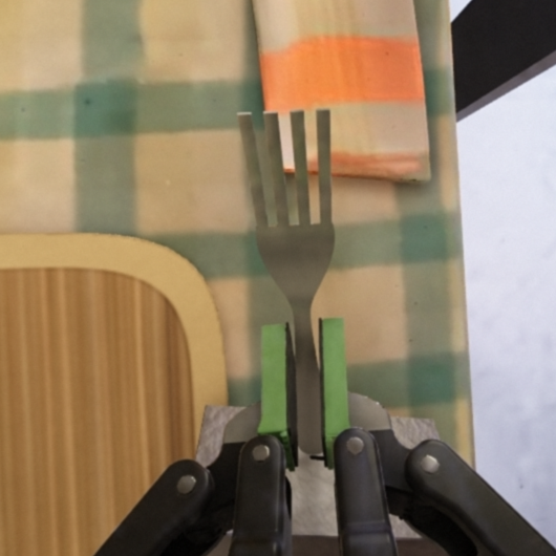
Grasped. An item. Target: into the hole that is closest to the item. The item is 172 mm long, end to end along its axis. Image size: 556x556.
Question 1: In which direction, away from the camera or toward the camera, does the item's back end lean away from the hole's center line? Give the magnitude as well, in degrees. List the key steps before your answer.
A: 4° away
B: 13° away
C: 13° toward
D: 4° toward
Leading end at (315, 454)
50 mm back along its center line: (309, 397)
If it were straight, that would be at (334, 379)
The difference has a component of 20.9 px toward the camera
At about 1.86 px/mm, that's 20.9 / 1.86 = 11.2 mm
Its back end leans asin(11.2 / 50) = 13° that way, so its leading end points away from the camera
Final answer: C
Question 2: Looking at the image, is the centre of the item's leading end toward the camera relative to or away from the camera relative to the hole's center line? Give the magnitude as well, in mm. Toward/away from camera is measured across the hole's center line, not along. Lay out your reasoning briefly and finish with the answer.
Leading end at (315, 454), hole at (326, 458)
Gap along the axis ≈ 3.2 mm
Pushed straight in, it lands at (313, 458)
Its miss has a component of 3.6 px toward the camera
Scale that way ≈ 1.86 px/mm
Offset = 3.6 / 1.86 = 1.9 mm
Final answer: toward, 1.9 mm
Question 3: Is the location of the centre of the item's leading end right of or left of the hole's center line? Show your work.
Leading end at (315, 454), hole at (326, 458)
Gap along the axis ≈ 3.2 mm
Pushed straight in, it lands at (313, 458)
Its miss has a component of 12.4 px left
Scale that way ≈ 2.11 px/mm
Offset = 12.4 / 2.11 = 5.9 mm
Final answer: left
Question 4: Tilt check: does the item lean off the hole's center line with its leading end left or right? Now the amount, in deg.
right, 8°
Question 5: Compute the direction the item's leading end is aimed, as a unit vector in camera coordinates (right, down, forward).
[0.03, 0.76, 0.65]
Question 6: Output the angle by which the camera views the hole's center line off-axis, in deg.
36°
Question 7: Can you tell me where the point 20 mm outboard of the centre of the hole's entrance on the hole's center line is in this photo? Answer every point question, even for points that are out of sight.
(334, 431)
